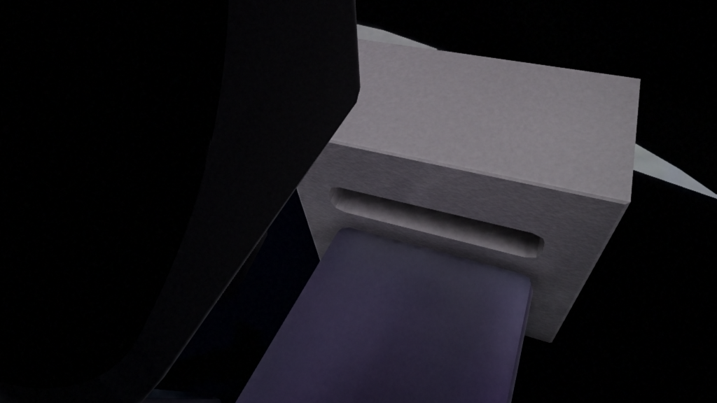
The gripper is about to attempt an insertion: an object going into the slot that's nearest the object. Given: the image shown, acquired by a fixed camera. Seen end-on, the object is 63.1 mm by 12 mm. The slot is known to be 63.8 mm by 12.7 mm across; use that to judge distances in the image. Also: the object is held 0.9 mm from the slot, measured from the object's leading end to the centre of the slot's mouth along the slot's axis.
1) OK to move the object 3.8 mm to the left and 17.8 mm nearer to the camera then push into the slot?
No. Swing the object's tail end 3° to the right and 10° further from the camera, pivoting on its leading end. Then make that move, and guide it straight in.
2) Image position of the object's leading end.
(431, 256)
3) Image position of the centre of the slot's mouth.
(429, 221)
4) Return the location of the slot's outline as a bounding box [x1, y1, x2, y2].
[326, 184, 548, 261]
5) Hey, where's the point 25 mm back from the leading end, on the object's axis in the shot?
(406, 319)
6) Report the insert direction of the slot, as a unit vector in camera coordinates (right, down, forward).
[0.35, -0.77, 0.53]
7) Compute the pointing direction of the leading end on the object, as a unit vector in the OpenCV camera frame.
[0.38, -0.64, 0.66]
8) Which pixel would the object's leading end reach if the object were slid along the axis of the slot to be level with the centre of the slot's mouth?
(432, 254)
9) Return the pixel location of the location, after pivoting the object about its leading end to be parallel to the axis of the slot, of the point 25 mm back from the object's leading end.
(408, 327)
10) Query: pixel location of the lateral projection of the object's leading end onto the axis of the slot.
(429, 223)
